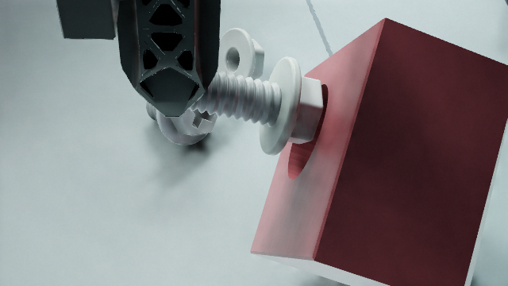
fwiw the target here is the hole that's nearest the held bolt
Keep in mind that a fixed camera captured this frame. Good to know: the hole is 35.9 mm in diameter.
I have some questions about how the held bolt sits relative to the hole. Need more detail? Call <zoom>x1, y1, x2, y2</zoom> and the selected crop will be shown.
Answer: <zoom>170, 0, 390, 220</zoom>
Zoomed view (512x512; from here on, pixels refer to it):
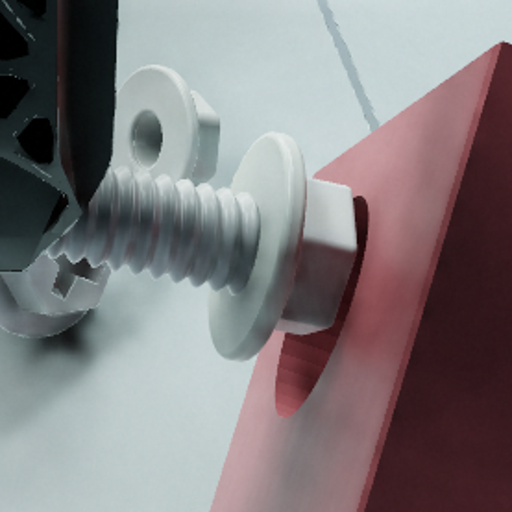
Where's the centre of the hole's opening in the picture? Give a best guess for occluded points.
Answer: [320, 306]
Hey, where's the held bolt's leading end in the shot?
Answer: [331, 263]
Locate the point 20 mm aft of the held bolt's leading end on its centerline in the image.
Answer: [204, 236]
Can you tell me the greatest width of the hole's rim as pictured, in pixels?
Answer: 235
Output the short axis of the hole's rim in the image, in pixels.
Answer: 53
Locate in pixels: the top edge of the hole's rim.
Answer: [360, 195]
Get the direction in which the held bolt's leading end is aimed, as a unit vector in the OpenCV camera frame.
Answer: [0.94, 0.18, 0.27]
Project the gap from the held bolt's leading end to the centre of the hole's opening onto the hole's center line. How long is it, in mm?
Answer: 2 mm
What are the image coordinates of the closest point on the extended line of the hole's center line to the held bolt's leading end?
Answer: [307, 302]
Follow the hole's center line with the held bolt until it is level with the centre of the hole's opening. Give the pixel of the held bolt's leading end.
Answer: [344, 268]
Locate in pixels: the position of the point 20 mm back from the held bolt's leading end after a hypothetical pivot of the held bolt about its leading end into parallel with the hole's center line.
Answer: [205, 218]
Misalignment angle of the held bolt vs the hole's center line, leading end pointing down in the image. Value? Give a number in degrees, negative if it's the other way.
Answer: -8
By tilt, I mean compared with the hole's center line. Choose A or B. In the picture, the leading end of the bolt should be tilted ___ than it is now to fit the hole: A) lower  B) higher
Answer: A
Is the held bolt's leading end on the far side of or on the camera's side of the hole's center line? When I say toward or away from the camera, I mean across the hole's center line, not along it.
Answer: Camera's side
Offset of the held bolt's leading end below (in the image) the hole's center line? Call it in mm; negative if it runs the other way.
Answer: -7
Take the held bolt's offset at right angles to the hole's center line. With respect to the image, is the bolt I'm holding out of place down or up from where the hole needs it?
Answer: up
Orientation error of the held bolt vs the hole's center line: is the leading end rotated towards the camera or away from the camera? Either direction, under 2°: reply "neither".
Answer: Away
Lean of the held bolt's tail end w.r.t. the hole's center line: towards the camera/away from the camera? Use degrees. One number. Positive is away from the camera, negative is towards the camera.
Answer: -7
